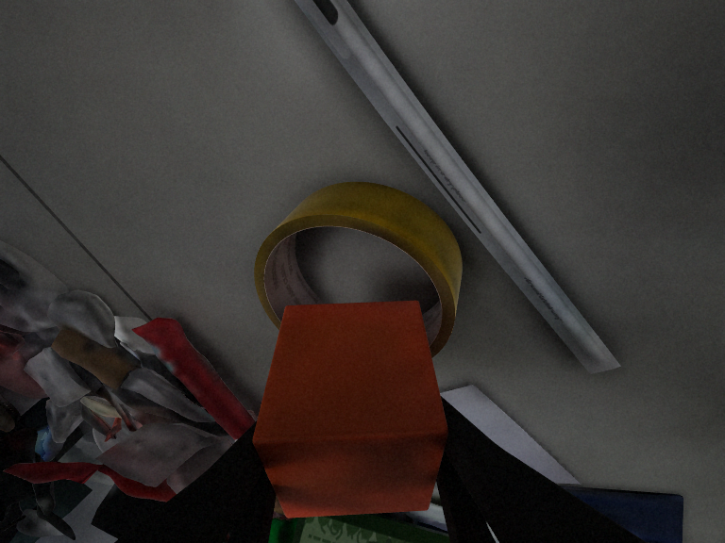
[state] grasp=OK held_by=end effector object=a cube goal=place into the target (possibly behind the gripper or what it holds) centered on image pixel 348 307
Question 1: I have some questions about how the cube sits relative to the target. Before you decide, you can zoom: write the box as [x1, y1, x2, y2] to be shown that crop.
[190, 120, 580, 510]
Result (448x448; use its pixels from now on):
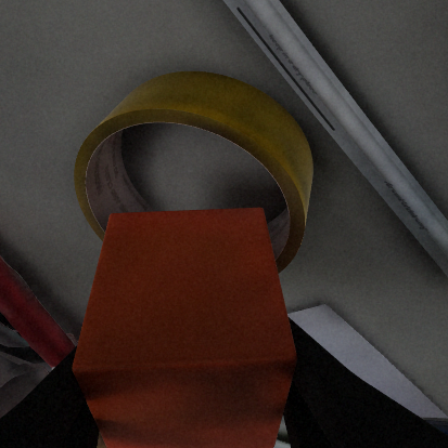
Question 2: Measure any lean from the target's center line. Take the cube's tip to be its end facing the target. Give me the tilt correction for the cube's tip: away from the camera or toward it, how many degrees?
Toward the camera, 6°
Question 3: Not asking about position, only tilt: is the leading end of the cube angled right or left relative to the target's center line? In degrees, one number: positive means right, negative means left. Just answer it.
-18
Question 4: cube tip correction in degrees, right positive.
18
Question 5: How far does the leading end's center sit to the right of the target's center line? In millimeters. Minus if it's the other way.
9.2
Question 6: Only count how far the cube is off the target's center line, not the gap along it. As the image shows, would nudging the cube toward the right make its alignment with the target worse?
Yes
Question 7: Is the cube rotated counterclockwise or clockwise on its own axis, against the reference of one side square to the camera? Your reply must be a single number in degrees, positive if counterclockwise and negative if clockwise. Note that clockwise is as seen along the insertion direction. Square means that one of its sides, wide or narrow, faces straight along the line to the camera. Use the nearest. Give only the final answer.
1
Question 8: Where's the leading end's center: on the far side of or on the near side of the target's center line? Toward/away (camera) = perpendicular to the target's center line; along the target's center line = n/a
Far side
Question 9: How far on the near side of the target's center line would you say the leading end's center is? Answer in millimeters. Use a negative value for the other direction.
-7.8
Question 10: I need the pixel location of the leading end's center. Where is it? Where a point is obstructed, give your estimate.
(189, 261)
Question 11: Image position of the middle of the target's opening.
(182, 215)
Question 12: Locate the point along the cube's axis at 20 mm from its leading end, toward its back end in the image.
(190, 312)
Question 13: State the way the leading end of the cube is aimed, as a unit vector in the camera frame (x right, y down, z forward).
[-0.04, -0.59, 0.80]
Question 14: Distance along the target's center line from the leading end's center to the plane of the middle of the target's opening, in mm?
11.4 mm
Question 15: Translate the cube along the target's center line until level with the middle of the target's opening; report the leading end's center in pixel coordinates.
(198, 239)
